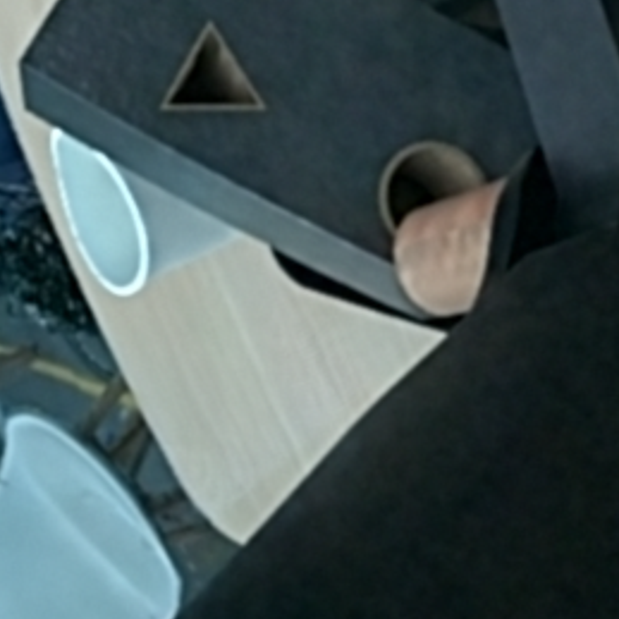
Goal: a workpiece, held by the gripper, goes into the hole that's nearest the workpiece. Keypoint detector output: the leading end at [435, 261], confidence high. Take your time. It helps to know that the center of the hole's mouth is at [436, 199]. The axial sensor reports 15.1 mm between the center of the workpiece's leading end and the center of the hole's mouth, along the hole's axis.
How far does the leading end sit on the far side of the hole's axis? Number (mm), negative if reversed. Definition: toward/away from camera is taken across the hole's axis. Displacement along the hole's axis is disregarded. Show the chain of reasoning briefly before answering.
Leading end at [435, 261], hole at [436, 199]
Gap along the axis ≈ 15.1 mm
Pushed straight in, it lands at [414, 268]
Its miss has a component of 45.7 px closer to the camera
Scale that way ≈ 3.38 px/mm
Offset = 45.7 / 3.38 = 13.5 mm
Final answer: -13.5

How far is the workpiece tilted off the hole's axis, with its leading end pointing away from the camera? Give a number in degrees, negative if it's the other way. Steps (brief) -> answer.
If it were straight, the workpiece would be seen about 23° from end-on
It's seen about 43° from end-on
Its back end leans 43 - 23 = 20° farther from the camera, so its leading end points closer to the camera
Final answer: -20
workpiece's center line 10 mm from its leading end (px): [461, 254]
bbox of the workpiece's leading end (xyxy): [391, 208, 476, 315]
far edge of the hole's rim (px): [480, 182]
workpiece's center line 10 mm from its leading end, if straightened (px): [450, 256]
